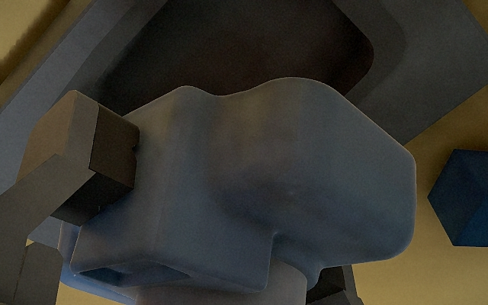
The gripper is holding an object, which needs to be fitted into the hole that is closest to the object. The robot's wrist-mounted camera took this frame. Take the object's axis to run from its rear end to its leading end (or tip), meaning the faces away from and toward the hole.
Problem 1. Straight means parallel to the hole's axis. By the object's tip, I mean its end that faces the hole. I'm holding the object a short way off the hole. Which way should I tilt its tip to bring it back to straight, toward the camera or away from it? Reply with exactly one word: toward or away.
away
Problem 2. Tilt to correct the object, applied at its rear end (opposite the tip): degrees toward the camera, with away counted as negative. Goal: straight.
21°
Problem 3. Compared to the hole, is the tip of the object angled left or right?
Right.
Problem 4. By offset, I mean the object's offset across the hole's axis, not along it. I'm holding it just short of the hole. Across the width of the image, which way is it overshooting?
To the right.
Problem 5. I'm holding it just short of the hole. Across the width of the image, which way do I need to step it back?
To the left.
